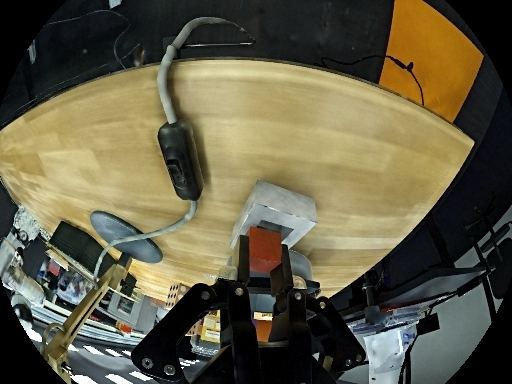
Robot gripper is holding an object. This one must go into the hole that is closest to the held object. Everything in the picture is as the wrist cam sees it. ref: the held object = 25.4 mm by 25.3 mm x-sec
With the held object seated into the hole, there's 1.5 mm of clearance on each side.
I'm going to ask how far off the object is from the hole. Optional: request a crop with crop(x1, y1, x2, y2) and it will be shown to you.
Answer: crop(190, 170, 300, 280)
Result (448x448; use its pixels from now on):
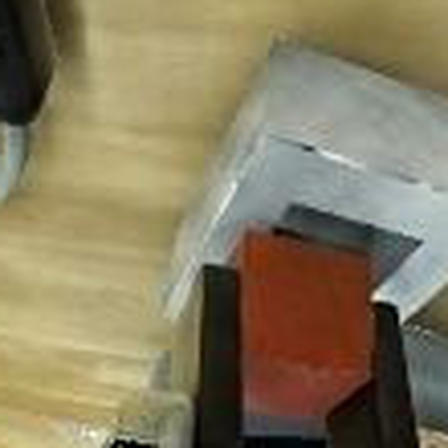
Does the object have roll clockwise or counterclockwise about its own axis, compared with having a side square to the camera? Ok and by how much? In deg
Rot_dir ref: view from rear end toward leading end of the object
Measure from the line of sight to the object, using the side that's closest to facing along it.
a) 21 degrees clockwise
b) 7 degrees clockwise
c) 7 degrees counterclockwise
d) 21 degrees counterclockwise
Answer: a
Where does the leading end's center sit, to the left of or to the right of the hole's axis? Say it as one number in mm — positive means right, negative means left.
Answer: -8.4
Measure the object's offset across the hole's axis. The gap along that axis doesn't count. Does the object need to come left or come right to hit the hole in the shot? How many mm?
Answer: Right, 8.4 mm
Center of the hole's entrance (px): (329, 259)
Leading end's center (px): (286, 274)
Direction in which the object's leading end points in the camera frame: [0.05, -0.71, 0.70]
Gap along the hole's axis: 4.4 mm
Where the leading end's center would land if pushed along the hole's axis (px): (287, 255)
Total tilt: 3 degrees
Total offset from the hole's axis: 8.4 mm
